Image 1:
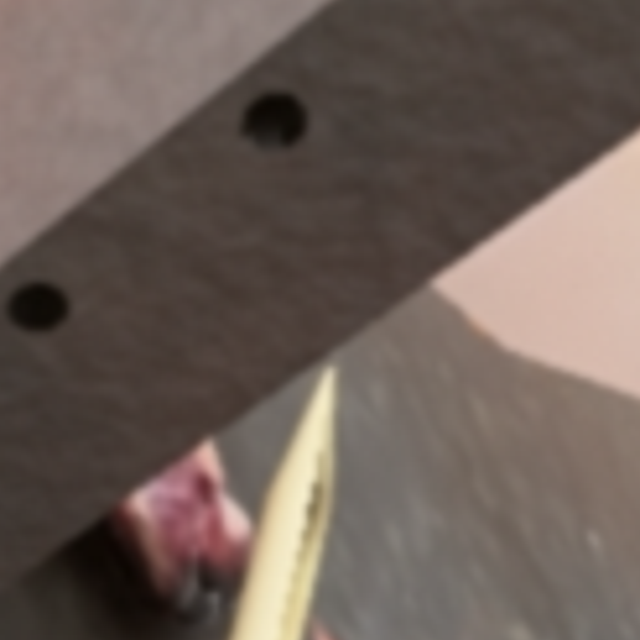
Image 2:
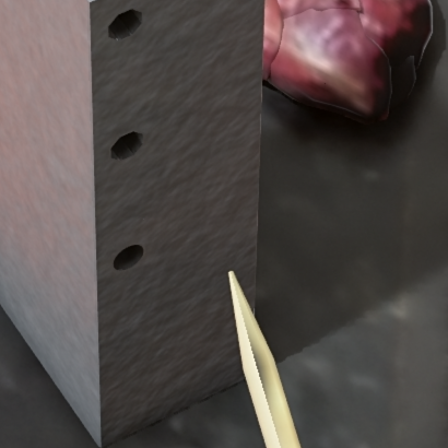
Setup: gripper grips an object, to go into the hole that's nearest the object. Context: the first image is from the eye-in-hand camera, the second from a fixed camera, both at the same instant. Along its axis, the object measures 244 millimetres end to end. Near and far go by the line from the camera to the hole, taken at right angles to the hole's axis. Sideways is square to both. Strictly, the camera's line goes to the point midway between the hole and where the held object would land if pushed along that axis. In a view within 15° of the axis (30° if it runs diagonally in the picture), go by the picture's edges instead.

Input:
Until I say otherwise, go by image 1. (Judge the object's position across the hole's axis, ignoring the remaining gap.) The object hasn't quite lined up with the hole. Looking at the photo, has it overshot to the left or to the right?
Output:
It has overshot to the left.
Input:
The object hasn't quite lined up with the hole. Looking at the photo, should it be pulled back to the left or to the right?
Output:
It should be pulled back to the right.
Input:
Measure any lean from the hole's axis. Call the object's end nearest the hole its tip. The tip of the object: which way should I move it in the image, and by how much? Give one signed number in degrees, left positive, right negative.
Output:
18°
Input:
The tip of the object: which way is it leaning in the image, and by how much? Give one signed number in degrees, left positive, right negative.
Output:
-18°
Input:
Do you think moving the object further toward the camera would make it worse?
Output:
No
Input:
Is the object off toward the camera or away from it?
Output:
away
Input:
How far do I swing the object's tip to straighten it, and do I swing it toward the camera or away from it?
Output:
8°, toward the camera
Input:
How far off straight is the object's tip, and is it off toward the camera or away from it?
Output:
8°, away from the camera
